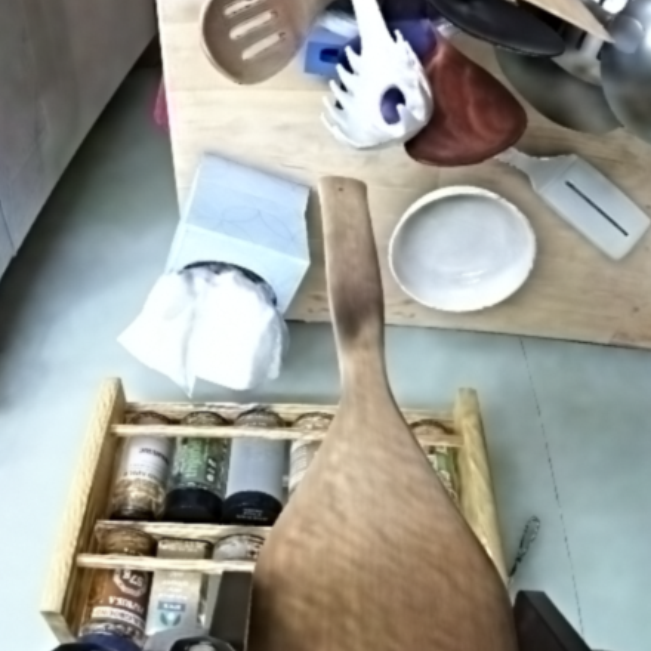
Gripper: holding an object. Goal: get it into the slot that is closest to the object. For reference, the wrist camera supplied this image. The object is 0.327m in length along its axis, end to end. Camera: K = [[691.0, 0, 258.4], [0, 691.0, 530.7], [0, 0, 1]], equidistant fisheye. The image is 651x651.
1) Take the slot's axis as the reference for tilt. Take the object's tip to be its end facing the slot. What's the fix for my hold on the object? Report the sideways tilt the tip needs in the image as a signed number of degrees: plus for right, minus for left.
2°

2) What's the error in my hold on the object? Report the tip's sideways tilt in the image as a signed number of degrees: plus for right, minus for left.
-2°

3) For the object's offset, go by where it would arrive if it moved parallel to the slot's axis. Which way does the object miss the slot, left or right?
left

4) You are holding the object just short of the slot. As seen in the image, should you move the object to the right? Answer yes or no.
Yes

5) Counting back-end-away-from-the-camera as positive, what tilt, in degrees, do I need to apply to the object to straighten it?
8 degrees

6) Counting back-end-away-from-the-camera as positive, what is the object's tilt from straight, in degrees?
-8 degrees

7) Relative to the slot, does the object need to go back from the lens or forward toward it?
Forward toward the lens, 2.0 mm.
